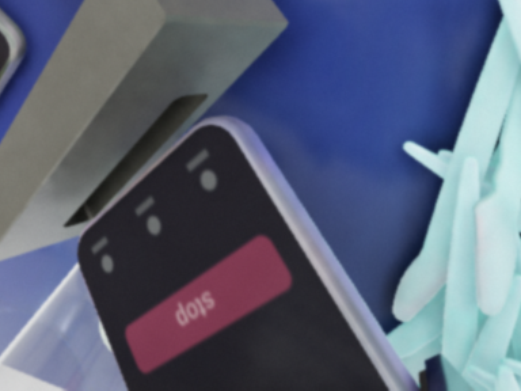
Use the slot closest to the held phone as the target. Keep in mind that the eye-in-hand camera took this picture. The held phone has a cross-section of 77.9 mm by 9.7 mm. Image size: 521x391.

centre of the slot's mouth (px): (127, 168)
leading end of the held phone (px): (143, 177)
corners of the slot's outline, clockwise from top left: (177, 96), (211, 93), (92, 219), (60, 229)
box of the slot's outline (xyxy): [60, 93, 211, 229]
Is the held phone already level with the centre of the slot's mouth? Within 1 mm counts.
no
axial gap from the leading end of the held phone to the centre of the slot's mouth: 8.6 mm
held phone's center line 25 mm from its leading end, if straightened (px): (180, 255)
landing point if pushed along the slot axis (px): (131, 153)
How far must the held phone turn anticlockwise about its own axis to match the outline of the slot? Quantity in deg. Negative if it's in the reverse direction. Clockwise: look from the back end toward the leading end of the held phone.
7.8
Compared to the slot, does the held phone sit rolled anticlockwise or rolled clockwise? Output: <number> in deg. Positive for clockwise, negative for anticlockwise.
7.8
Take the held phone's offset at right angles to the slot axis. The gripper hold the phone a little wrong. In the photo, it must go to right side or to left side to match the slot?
Left side
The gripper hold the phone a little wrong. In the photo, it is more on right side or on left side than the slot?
Right side
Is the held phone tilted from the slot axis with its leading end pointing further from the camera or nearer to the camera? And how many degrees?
0.0°
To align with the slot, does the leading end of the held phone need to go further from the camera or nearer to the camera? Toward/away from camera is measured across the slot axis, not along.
further
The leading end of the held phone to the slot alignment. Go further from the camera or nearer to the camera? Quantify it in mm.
11.8 mm further
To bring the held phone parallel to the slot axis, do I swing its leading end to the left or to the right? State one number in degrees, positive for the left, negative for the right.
-0.9
